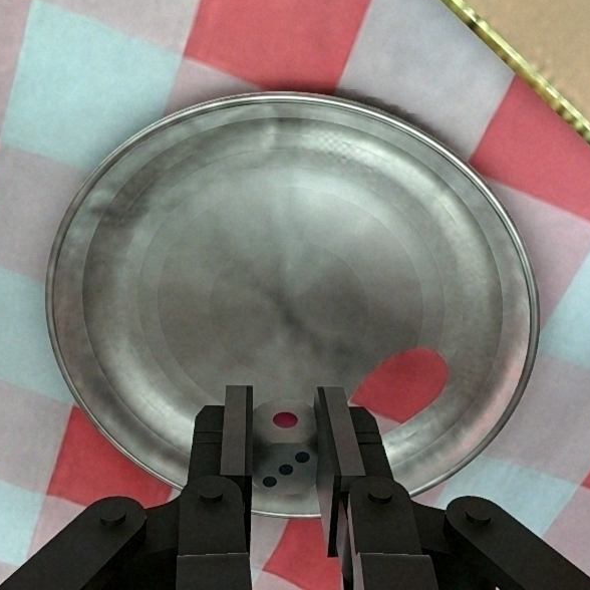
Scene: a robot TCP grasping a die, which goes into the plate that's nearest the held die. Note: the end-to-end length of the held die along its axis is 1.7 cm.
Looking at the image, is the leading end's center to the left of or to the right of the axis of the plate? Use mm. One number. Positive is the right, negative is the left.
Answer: +3

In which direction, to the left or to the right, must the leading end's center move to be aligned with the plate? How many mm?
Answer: left, 3 mm

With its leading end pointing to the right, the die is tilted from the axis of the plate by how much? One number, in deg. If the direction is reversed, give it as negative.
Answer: -8

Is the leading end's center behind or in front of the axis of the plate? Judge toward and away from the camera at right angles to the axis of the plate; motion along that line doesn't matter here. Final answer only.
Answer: behind

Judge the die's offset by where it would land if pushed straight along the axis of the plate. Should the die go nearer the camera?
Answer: Yes
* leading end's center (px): (283, 424)
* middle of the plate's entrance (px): (284, 336)
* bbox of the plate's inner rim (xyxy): [57, 104, 525, 512]
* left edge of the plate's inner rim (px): (56, 298)
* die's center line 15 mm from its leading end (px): (285, 464)
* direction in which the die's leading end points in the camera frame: [-0.04, -0.47, 0.88]
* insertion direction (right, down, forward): [0.10, -0.42, 0.90]
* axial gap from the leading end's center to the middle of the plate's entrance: 21 mm
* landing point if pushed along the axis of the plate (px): (289, 379)
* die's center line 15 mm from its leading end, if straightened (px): (277, 461)
